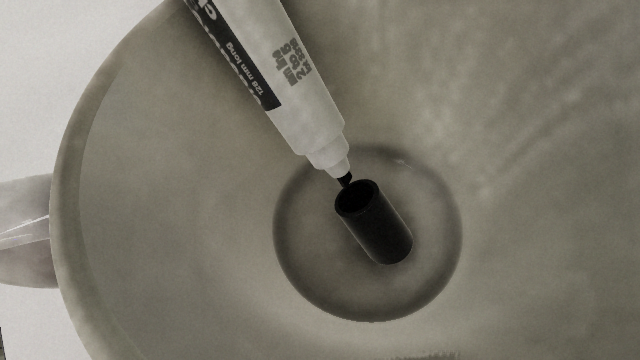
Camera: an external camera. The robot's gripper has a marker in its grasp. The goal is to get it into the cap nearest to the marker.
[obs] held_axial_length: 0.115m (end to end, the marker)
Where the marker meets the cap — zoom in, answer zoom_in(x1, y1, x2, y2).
zoom_in(270, 90, 400, 220)
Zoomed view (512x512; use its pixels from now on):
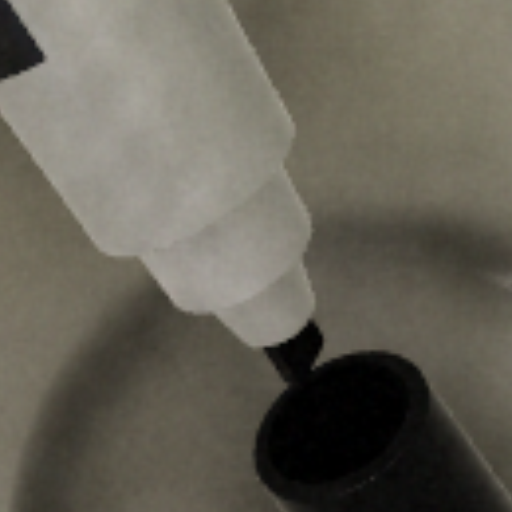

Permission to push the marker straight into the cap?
No. Swing the marker's tail end 2° left and 3° closer to the camera, pivoting on its leading end. Then guide it straight in.

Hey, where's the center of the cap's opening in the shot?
(336, 421)

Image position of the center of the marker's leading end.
(305, 373)

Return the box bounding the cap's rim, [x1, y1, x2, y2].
[268, 364, 409, 483]

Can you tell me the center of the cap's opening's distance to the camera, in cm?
8.2 cm

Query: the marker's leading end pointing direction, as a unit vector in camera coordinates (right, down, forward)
[0.50, 0.70, 0.51]

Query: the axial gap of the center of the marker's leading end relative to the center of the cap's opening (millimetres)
6.4 mm

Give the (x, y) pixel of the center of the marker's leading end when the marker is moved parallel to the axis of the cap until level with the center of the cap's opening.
(339, 421)

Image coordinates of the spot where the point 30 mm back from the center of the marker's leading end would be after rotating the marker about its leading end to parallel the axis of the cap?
(97, 75)

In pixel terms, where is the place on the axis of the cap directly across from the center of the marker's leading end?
(302, 373)
